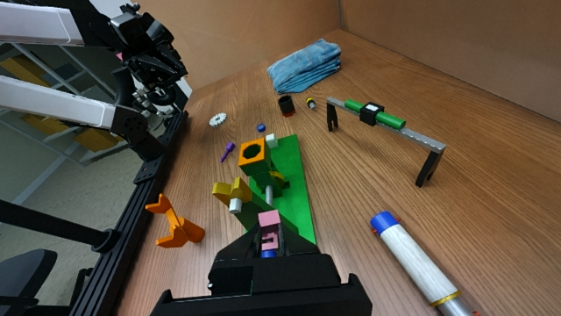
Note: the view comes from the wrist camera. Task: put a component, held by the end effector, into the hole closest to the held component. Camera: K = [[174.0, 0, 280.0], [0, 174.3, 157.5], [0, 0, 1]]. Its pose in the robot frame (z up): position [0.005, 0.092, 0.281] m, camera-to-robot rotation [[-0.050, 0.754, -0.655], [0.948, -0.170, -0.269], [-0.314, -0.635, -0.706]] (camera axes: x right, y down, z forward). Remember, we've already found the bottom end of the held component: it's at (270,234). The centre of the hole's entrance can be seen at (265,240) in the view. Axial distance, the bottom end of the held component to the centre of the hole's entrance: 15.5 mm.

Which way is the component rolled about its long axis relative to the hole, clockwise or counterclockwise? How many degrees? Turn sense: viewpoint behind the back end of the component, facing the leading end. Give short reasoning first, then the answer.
Across its leading end, its midline runs from (262,236) to (278,232)
Matched to the hole, that would run from (262,234) to (279,234)
So it's rolled about 11° counterclockwise
Final answer: Counterclockwise, 11°
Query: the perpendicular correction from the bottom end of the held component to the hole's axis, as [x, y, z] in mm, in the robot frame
[2.2, -13.1, 0.0]
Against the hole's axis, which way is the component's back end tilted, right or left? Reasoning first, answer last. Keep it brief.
Leading end at (270,234)
30 mm back along its center line: (269,224)
If it were straight, that would be at (260,225)
The difference has a component of 8.4 px right
At about 0.89 px/mm, that's 8.4 / 0.89 = 9.4 mm
Its back end leans asin(9.4 / 30) = 18° that way, so its leading end points left
Final answer: Right
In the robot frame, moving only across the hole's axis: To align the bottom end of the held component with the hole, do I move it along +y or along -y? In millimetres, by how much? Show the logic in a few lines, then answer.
Move right ≈ -13.2 mm, along [-0.05, 1.00, 0.00]
Move down in the image ≈ 1.5 mm, along [1.00, 0.05, 0.00]
y: -13.2 × 1.0 + 1.5 × 0.05 = -13.1 mm
Final answer: -y, 13.1 mm
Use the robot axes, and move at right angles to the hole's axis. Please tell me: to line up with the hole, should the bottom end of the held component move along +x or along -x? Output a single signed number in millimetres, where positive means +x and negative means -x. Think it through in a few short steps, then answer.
Move right ≈ -13.2 mm, along [-0.05, 1.00, 0.00]
Move down in the image ≈ 1.5 mm, along [1.00, 0.05, 0.00]
x: -13.2 × -0.05 + 1.5 × 1.0 = 2.2 mm
Final answer: +2.2
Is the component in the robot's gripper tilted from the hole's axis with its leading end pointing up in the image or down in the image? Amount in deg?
Down, 1°
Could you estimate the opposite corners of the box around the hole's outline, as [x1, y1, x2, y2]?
[257, 237, 273, 244]
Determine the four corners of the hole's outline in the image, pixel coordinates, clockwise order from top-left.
(257,239), (273,237), (273,242), (257,244)
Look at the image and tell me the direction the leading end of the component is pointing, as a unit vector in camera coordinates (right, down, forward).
[0.00, 0.69, 0.73]
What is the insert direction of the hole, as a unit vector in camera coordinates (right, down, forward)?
[0.31, 0.63, 0.71]
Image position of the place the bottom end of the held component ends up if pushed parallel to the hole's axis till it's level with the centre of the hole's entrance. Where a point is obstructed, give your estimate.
(275,238)
